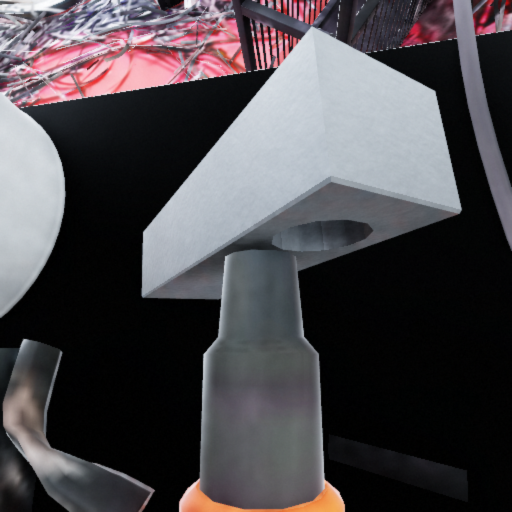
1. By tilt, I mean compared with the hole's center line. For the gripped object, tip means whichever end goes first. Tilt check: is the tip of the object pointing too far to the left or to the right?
right
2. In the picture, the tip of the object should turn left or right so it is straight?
left
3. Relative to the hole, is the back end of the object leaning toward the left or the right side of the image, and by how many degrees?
Toward the left side, 3.4 degrees
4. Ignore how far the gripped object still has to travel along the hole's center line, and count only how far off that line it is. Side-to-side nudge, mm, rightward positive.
12 mm
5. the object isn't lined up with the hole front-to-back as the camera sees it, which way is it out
back, away from the camera
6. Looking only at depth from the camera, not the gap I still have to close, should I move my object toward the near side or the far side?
Toward the near side.
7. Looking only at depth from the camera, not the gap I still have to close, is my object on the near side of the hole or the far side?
It's on the far side.
